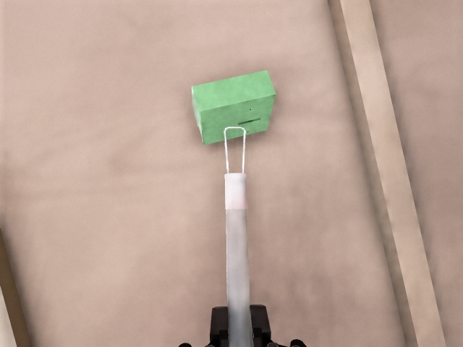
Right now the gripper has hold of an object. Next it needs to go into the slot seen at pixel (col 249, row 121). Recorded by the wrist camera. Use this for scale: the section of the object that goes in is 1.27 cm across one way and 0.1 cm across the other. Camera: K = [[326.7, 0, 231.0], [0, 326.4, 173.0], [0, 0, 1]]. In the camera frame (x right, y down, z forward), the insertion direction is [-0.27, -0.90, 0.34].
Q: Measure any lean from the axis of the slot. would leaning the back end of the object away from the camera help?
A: no
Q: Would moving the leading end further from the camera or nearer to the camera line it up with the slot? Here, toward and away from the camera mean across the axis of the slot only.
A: further
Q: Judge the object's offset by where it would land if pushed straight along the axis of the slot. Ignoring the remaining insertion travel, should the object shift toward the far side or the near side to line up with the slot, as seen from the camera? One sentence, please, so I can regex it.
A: It should shift toward the far side.
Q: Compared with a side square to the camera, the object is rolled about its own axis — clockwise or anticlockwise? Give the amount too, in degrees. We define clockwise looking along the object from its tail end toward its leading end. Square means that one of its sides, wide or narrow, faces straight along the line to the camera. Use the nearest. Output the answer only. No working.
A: clockwise, 4 degrees
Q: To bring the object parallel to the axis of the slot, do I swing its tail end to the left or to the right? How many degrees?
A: right, 15 degrees
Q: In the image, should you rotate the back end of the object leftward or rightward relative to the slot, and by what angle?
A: Rightward, 15°
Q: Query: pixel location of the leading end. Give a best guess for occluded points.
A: [234, 126]
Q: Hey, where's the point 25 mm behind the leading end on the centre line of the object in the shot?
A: [235, 168]
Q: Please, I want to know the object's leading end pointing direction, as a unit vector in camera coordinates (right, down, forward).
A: [-0.02, -0.98, 0.20]
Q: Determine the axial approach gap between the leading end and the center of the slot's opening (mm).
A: 2.0 mm
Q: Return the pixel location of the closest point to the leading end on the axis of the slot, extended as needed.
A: [250, 124]
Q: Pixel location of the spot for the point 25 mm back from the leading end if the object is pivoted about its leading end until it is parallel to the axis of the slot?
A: [246, 164]
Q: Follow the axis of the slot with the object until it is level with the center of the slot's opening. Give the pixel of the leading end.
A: [233, 123]
